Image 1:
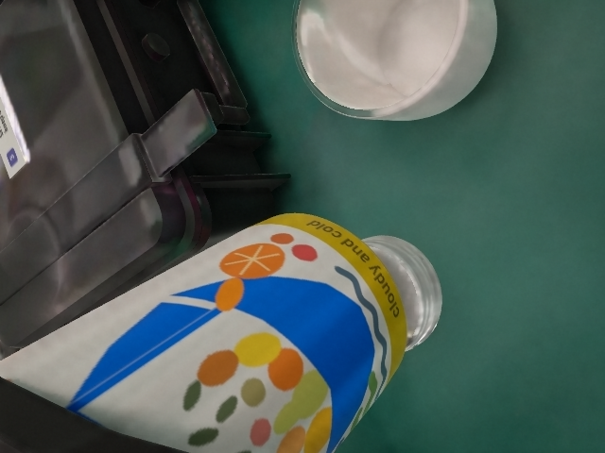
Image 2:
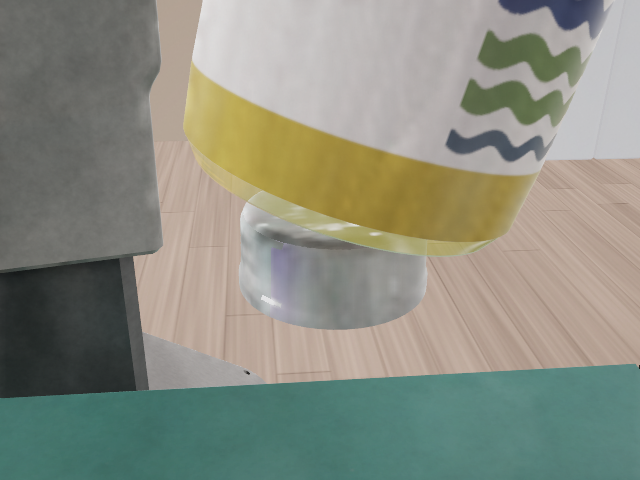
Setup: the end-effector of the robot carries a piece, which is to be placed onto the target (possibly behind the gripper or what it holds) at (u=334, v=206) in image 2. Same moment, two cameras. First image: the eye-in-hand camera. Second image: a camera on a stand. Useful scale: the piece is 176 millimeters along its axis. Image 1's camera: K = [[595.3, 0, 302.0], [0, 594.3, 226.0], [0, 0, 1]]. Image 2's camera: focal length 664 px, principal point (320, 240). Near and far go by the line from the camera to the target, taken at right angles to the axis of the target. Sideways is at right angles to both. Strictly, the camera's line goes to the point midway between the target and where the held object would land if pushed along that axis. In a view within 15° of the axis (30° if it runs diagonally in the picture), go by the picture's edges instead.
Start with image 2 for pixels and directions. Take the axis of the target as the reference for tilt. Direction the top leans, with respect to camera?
Away from the camera.
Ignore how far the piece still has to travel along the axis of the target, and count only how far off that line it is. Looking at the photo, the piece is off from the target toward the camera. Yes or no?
Yes
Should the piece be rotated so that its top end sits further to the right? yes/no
no
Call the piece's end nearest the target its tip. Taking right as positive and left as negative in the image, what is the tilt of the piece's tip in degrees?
-15°
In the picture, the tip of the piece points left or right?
left
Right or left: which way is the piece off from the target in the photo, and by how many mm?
Right, 1.9 mm
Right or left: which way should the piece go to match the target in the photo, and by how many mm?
Left, 1.9 mm
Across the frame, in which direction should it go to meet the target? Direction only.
left
